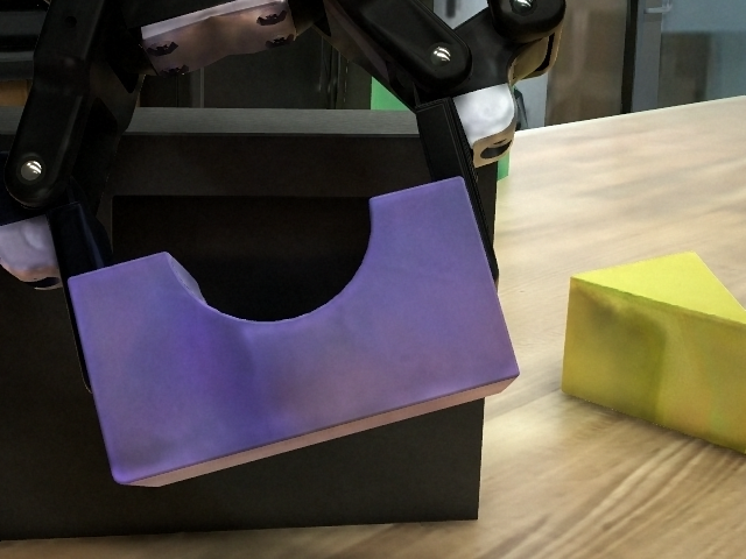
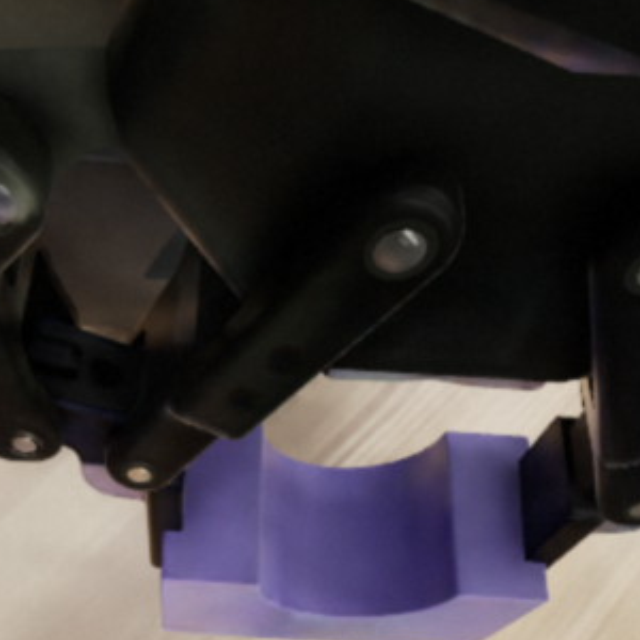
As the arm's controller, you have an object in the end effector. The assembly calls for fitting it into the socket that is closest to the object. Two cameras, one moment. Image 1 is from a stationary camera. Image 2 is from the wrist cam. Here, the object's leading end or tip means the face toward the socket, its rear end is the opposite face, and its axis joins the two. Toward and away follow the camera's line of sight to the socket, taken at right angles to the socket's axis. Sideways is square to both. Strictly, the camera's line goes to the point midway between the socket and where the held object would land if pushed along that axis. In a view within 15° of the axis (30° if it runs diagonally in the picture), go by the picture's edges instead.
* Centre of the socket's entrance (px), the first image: (273, 277)
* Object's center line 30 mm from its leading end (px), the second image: (329, 589)
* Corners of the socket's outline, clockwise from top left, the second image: (189, 207), (543, 234), (426, 292), (141, 278)
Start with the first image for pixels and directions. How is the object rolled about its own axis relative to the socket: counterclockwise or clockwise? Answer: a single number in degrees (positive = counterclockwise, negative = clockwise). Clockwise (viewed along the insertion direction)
15.3
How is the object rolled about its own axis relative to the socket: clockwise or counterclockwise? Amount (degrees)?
Counterclockwise, 15.3°
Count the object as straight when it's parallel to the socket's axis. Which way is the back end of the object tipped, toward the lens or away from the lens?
Toward the lens
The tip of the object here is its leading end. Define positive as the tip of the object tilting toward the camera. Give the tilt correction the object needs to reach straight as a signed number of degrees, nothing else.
26.0
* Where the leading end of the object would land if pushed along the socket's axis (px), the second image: (328, 263)
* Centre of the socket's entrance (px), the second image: (329, 257)
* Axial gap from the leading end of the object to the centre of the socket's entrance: 46.2 mm
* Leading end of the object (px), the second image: (329, 469)
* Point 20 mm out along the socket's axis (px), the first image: (282, 299)
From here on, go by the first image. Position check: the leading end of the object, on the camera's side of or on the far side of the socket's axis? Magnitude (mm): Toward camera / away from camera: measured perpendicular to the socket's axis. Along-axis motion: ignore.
Far side, 3.7 mm
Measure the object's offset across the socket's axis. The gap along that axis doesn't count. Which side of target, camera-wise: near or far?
Far.
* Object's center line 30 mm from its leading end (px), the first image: (290, 332)
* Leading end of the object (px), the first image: (303, 348)
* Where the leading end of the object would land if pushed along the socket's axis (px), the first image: (279, 291)
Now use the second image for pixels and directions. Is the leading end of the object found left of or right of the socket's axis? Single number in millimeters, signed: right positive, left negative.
-0.3
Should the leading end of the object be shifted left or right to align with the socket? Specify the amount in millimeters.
Right, 0.3 mm
